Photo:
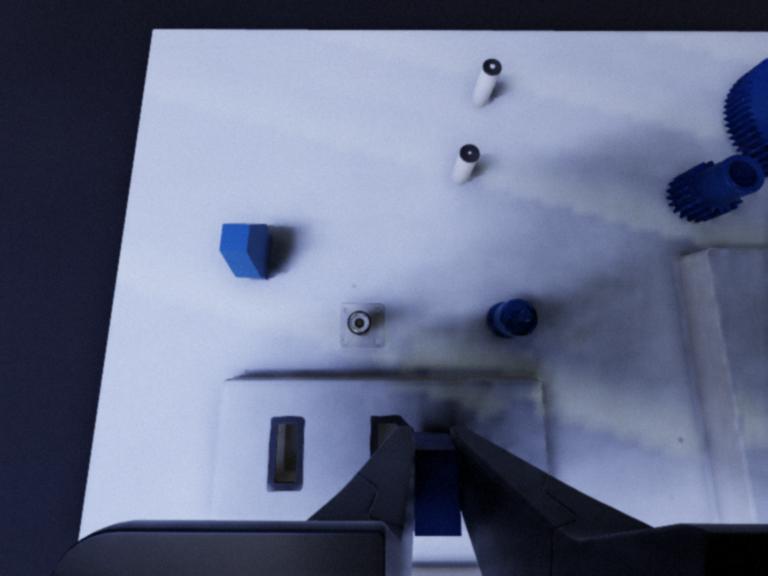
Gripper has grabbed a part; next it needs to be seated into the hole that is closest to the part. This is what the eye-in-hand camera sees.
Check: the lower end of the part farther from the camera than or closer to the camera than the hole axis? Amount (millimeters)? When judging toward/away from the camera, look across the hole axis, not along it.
4.0 mm farther
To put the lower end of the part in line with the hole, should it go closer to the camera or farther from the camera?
closer
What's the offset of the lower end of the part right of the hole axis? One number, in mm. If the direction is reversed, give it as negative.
10.6
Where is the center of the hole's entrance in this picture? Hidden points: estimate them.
(392, 451)
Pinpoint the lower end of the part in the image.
(425, 457)
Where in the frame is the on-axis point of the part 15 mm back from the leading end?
(431, 475)
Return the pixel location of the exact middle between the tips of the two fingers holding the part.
(425, 445)
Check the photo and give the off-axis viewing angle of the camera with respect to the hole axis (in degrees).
16
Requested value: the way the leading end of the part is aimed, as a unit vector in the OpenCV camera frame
[0.00, 0.16, 0.99]
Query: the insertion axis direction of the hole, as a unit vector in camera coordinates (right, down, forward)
[0.00, 0.18, 0.98]
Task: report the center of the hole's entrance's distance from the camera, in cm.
12.9 cm
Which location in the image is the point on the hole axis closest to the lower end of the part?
(392, 453)
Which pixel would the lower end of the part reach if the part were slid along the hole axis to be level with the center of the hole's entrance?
(424, 455)
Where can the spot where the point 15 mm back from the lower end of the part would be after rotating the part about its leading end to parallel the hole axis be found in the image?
(431, 474)
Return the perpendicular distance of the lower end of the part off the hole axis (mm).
11.3
